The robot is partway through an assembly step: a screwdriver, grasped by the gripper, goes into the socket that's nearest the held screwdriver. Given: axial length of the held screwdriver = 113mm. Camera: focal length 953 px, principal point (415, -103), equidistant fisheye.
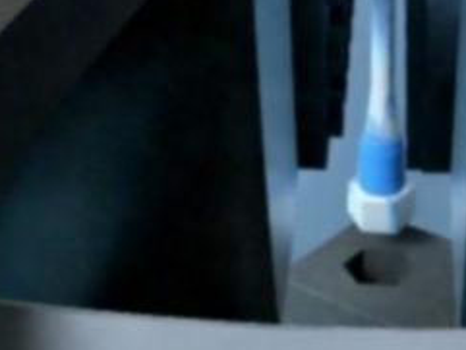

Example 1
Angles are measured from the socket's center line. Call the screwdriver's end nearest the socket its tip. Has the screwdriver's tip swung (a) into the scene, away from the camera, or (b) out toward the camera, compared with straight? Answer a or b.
a
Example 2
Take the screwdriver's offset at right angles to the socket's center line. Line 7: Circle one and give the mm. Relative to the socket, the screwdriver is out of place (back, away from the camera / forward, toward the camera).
Back, away from the camera, 6.9 mm
